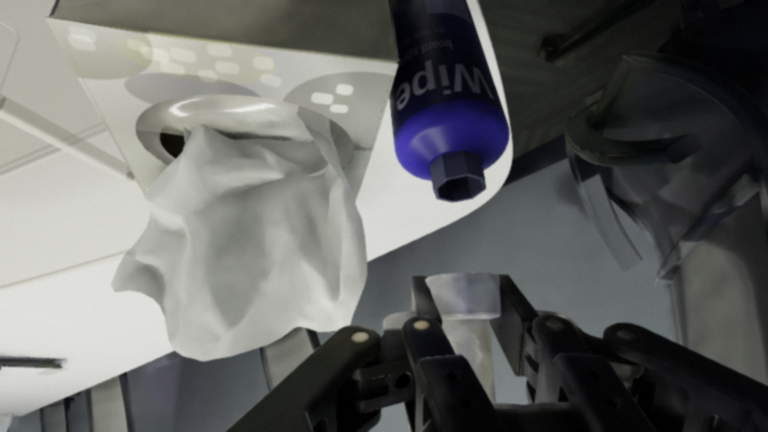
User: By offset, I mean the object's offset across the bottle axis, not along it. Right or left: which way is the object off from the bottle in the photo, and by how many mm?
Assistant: Left, 5.6 mm
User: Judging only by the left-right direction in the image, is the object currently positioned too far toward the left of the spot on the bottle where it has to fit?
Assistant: Yes
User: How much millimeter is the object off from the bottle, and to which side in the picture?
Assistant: 5.6 mm to the left
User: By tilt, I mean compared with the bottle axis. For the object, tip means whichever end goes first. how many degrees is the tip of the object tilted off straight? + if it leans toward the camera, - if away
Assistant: +10°
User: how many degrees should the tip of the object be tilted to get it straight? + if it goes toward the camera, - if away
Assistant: -10°
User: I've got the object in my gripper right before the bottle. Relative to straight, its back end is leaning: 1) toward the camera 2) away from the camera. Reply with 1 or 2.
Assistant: 2
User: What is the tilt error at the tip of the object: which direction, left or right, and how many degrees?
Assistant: Right, 6°
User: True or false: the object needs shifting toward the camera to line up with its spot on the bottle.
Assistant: True
